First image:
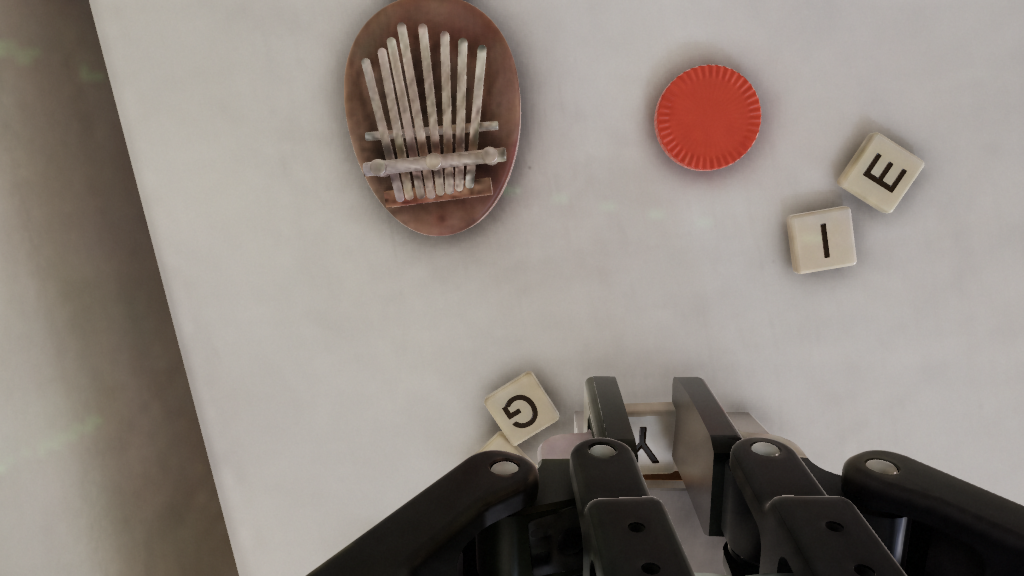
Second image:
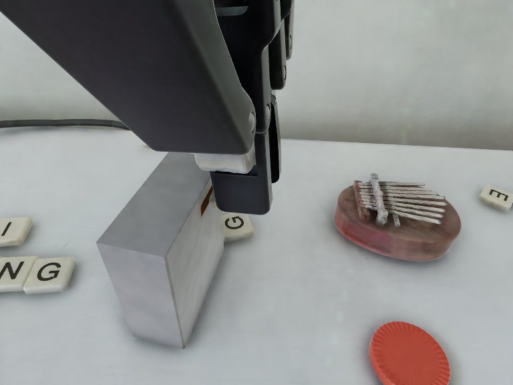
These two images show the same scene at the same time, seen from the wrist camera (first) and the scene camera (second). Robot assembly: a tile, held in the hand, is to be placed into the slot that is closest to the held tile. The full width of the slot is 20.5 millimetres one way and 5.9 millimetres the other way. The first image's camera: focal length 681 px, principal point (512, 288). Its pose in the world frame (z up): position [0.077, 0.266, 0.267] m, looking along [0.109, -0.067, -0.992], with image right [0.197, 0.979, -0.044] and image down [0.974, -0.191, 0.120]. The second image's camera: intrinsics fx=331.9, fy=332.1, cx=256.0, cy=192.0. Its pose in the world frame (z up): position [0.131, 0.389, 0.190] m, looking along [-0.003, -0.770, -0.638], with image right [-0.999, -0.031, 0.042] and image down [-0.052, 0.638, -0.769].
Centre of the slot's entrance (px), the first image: (652, 475)
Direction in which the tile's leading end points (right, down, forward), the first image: [0.01, 0.92, 0.39]
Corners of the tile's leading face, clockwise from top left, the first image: (598, 466), (671, 463), (676, 475), (601, 477)
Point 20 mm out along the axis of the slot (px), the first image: (654, 400)
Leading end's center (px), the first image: (636, 470)
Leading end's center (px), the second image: (215, 188)
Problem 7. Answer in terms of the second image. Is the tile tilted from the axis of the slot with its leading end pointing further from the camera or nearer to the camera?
Further
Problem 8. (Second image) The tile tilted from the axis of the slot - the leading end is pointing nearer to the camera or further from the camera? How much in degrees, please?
Further, 11°
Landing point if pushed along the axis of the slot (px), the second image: (212, 188)
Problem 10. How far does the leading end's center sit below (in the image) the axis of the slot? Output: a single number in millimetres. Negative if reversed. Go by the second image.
-3.7
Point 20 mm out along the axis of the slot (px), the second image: (254, 204)
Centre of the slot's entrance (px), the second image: (209, 196)
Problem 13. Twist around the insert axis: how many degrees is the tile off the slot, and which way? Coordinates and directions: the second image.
5°, counterclockwise
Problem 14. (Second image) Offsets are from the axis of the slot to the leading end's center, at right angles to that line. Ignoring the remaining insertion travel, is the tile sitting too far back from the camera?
Yes.
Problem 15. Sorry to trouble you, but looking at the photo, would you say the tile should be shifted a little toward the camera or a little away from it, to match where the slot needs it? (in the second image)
toward
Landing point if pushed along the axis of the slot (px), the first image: (636, 476)
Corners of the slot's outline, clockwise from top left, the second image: (216, 177), (216, 187), (201, 217), (200, 206)
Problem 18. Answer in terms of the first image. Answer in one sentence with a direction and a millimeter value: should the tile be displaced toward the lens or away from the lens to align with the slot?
It should be displaced 1.8 mm away from the lens.
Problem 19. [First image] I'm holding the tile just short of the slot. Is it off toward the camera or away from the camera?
It's off toward the camera.
